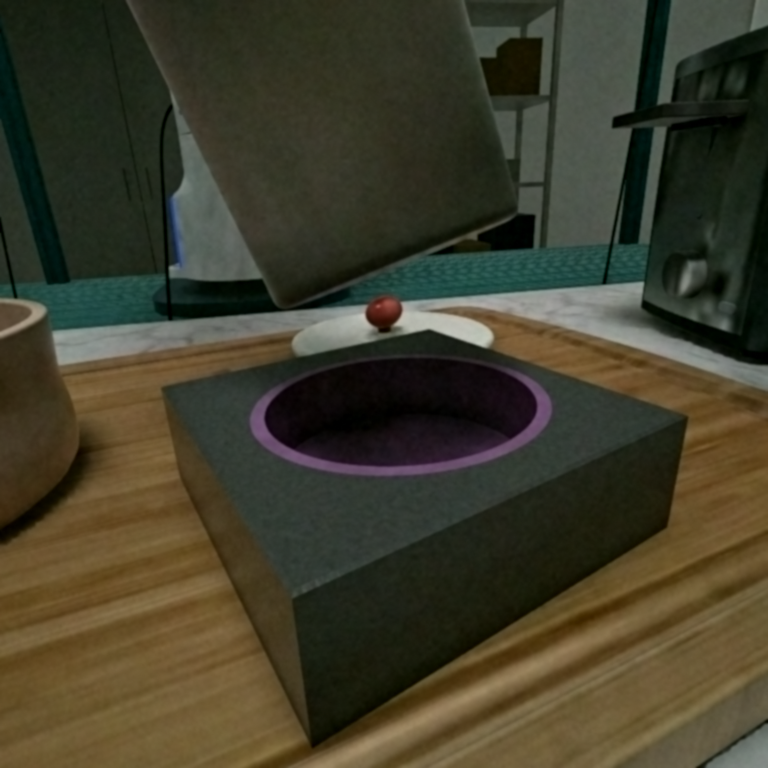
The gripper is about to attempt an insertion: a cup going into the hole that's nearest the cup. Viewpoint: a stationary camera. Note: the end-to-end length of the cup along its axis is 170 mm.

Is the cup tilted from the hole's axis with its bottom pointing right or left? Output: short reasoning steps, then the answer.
Bottom at (398, 264)
50 mm back along its center line: (330, 85)
If it were straight, that would be at (391, 60)
The difference has a component of 64.1 px left
At about 3.88 px/mm, that's 64.1 / 3.88 = 16.5 mm
Its upper end leans asin(16.5 / 50) = 19° that way, so its bottom points right
=> Right
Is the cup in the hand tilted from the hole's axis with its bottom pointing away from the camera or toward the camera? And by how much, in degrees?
Toward, 9°
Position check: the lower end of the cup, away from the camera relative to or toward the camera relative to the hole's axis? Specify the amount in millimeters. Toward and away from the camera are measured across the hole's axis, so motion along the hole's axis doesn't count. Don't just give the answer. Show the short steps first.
Bottom at (398, 264), hole at (400, 399)
Gap along the axis ≈ 35.1 mm
Pushed straight in, it lands at (401, 380)
Its miss has a component of 19.2 px away from the camera
Scale that way ≈ 1.27 px/mm
Offset = 19.2 / 1.27 = 15.1 mm
=> Away, 15.1 mm
